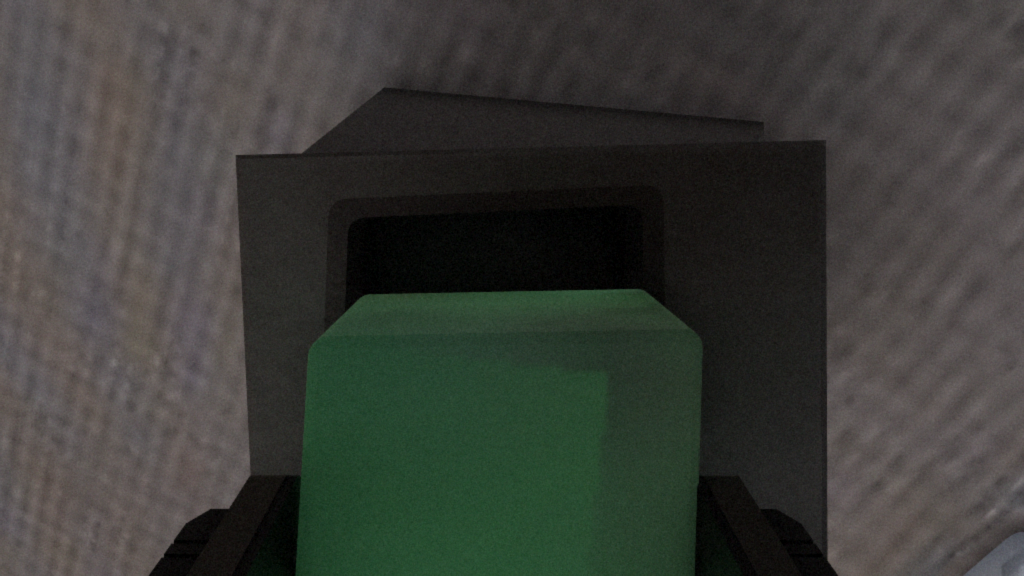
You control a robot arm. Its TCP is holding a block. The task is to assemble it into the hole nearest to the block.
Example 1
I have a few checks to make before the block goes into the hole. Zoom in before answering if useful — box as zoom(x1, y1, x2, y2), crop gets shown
zoom(190, 6, 760, 576)
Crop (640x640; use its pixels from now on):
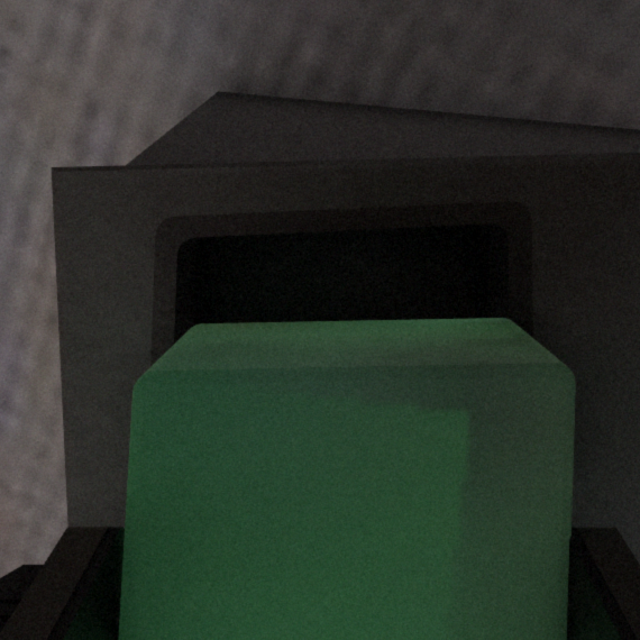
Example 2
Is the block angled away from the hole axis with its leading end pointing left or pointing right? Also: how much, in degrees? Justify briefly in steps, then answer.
Leading end at (340, 476)
50 mm back along its center line: (342, 581)
If it were straight, that would be at (346, 563)
The difference has a component of 3.5 px left
At about 8.22 px/mm, that's 3.5 / 8.22 = 0.4 mm
Its back end leans asin(0.4 / 50) = 0° that way
Final answer: 0°
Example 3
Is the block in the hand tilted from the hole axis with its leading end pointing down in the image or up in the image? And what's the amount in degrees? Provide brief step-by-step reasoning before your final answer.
Leading end at (340, 476)
50 mm back along its center line: (342, 581)
If it were straight, that would be at (346, 563)
The difference has a component of 18.6 px down in the image
At about 8.06 px/mm, that's 18.6 / 8.06 = 2.3 mm
Its back end leans asin(2.3 / 50) = 3° that way, so its leading end points up in the image
Final answer: Up, 3°
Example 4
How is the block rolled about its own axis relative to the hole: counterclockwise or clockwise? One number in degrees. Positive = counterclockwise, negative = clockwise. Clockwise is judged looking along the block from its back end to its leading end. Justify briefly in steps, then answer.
Across its leading end, its midline runs from (166, 476) to (512, 475)
Matched to the hole, that would run from (167, 481) to (513, 470)
So it's rolled about 2° clockwise
Final answer: -2
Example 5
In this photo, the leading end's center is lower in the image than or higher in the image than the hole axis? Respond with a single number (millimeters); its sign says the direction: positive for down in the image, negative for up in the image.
13.7
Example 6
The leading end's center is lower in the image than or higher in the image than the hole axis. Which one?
Lower
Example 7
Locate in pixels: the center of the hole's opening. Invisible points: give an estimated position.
(336, 390)
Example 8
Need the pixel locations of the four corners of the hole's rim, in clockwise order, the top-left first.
(157, 233), (507, 224), (513, 543), (170, 555)
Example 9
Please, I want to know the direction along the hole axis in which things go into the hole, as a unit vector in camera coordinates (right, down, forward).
[-0.03, -0.08, 1.00]
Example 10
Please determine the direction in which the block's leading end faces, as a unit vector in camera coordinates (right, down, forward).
[-0.02, -0.12, 0.99]
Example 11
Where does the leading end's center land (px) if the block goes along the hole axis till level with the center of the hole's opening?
(340, 472)
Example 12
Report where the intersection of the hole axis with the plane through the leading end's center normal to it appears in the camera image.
(336, 393)
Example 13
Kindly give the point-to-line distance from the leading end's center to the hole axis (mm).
13.7 mm
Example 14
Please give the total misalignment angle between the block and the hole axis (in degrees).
3°
